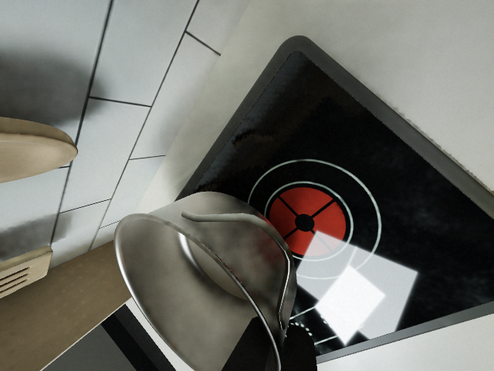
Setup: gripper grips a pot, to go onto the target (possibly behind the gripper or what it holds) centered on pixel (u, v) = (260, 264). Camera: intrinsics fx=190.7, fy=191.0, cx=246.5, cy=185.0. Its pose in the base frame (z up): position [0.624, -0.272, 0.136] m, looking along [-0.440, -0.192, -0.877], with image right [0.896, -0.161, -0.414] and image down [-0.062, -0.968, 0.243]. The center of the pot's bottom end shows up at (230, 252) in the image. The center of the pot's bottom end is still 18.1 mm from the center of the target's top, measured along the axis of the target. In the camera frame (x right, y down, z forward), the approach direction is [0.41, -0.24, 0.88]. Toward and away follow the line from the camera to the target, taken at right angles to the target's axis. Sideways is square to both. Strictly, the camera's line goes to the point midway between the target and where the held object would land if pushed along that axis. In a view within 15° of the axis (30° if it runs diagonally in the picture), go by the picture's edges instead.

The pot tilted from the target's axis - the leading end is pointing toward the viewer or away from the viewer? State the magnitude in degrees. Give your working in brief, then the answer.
Leading end at (230, 252)
50 mm back along its center line: (182, 306)
If it were straight, that would be at (186, 302)
The difference has a component of 7.5 px away from the viewer
At about 1.06 px/mm, that's 7.5 / 1.06 = 7.1 mm
Its tail end leans asin(7.1 / 50) = 8° that way, so its leading end points toward the viewer
Answer: 8 deg toward
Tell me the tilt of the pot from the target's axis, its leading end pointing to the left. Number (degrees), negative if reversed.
-1
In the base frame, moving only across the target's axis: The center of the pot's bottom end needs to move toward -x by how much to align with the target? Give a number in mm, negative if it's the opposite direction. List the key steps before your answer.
Move to the right ≈ 24.6 mm, along [0.77, -0.64, 0.00]
Move away from the viewer ≈ 6.1 mm, along [-0.64, -0.77, 0.00]
x: 24.6 × 0.77 + 6.1 × -0.64 = 15.0 mm
Answer: -15.0
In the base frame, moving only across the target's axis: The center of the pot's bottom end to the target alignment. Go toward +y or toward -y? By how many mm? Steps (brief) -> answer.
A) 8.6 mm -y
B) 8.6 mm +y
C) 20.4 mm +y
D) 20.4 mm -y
Move to the right ≈ 24.6 mm, along [0.77, -0.64, 0.00]
Move away from the viewer ≈ 6.1 mm, along [-0.64, -0.77, 0.00]
y: 24.6 × -0.64 + 6.1 × -0.77 = -20.4 mm
Answer: D
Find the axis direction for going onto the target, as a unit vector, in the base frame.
[0.00, 0.00, -1.00]
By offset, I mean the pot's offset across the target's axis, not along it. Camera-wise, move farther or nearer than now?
Farther
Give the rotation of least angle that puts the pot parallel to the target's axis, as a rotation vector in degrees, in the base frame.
[-6, 6, 0]
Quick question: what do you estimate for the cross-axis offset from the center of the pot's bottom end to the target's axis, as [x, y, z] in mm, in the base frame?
[15.0, -20.4, 0.0]
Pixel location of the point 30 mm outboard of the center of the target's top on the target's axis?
(245, 289)
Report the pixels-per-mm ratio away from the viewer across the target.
0.9
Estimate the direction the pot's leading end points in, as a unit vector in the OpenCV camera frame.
[0.49, -0.34, 0.80]
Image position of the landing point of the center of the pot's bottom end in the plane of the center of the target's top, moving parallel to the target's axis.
(240, 241)
